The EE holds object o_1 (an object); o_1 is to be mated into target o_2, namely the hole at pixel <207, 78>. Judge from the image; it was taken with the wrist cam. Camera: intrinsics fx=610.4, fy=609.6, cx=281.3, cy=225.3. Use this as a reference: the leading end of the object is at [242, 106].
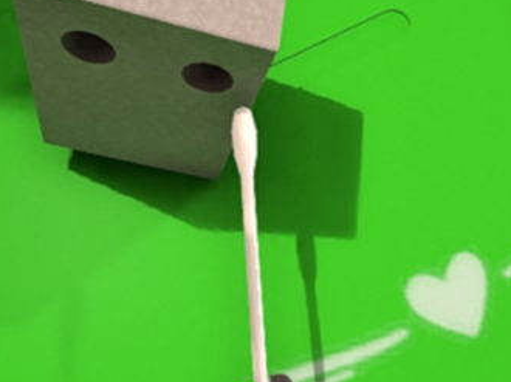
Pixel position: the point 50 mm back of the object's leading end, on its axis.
[258, 352]

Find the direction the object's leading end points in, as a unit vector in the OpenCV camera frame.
[-0.08, -0.94, 0.32]

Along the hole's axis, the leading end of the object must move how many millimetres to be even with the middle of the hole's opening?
1.5 mm

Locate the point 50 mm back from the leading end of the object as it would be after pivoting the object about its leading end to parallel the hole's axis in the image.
[203, 351]

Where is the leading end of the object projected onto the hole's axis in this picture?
[206, 84]

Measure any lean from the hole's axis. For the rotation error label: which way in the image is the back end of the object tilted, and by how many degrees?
Right, 11°

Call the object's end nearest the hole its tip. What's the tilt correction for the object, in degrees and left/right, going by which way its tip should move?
11° right

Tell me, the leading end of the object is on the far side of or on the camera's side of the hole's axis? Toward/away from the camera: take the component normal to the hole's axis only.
Far side
